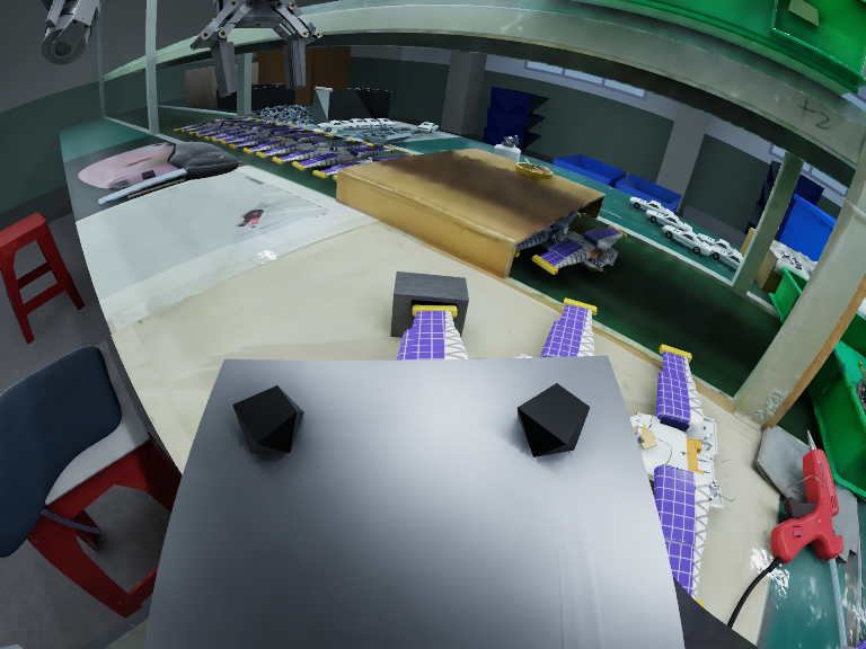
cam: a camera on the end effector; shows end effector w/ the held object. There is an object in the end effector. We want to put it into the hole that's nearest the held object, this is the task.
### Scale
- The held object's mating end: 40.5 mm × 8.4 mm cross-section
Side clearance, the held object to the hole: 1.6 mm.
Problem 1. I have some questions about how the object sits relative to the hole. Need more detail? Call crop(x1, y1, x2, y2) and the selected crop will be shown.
crop(370, 270, 530, 430)
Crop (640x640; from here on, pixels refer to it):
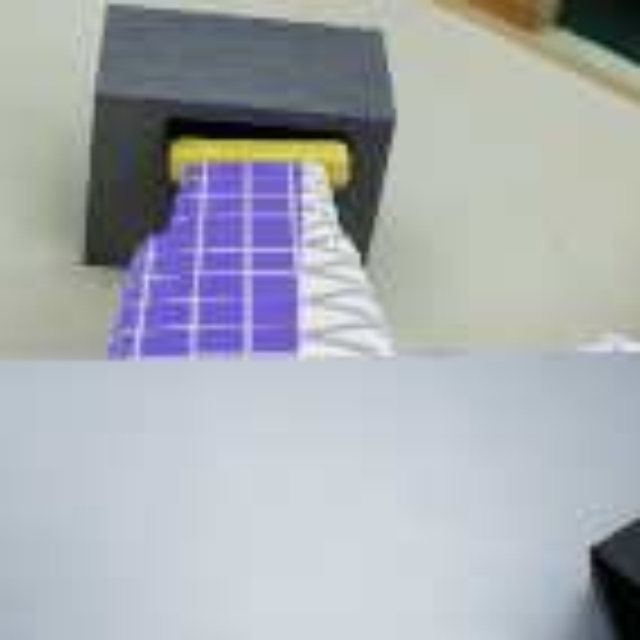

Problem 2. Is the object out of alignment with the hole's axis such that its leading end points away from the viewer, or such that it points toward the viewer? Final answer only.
Away

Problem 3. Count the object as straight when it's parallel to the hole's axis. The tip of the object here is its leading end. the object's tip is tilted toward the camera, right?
no

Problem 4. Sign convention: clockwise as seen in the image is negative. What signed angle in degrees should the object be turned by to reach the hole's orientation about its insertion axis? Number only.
-5.1

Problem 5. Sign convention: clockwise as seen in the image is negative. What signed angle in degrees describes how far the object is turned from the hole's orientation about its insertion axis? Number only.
5.1
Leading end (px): (259, 154)
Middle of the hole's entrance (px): (256, 145)
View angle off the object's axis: 21.9°
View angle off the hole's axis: 35.0°
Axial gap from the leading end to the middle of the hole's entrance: 2.9 mm
